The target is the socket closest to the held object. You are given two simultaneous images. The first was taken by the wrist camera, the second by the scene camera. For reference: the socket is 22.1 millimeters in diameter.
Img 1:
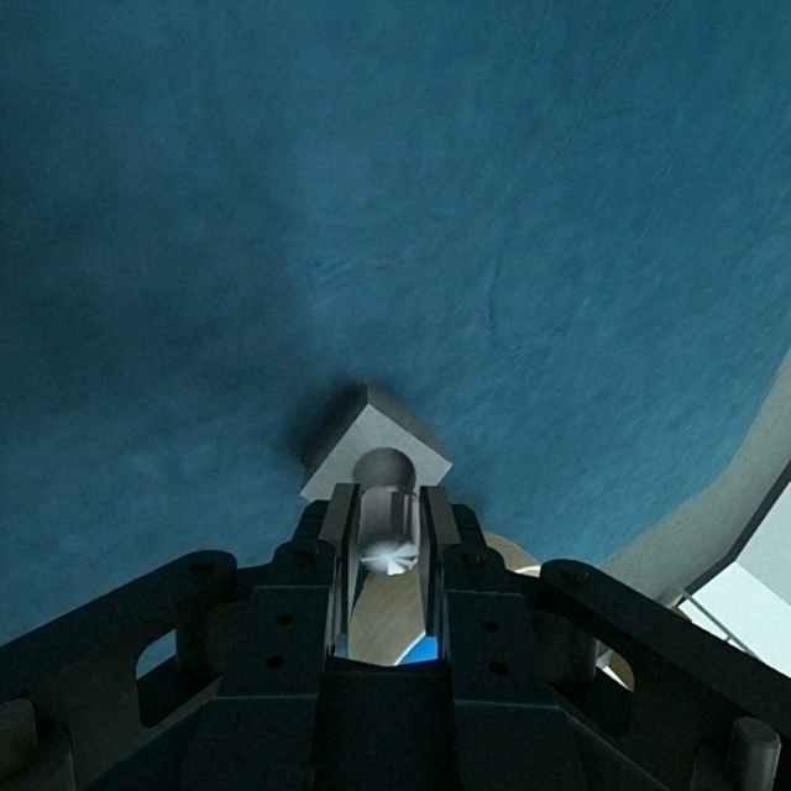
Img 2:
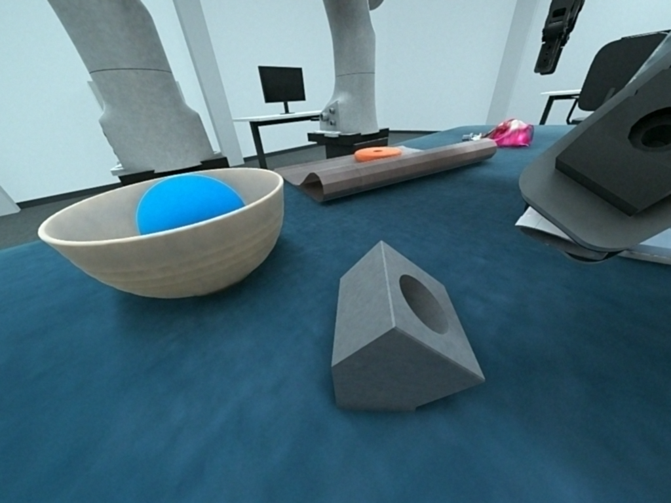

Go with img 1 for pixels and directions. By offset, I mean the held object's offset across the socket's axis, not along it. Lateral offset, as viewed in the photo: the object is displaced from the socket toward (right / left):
Right
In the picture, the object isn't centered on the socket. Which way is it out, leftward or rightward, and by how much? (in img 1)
Rightward, 1.0 mm
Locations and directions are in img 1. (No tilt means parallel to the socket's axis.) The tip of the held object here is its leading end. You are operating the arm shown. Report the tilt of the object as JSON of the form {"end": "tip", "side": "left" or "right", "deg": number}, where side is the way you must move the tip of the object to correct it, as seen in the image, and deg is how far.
{"end": "tip", "side": "left", "deg": 6}
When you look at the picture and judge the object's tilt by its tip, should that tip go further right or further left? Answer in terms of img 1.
The tip should go further left.
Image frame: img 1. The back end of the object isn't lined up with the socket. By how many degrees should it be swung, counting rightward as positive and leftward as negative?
+6°
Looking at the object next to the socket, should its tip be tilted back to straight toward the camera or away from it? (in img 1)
Its tip should be tilted back away from the camera.
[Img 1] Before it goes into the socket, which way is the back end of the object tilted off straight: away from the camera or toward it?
The back end is tilted 22° away from the camera.
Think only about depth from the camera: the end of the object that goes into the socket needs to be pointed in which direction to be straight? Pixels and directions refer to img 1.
Away from the camera
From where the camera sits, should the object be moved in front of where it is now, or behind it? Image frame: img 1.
behind
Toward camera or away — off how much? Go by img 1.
4.6 mm toward the camera.
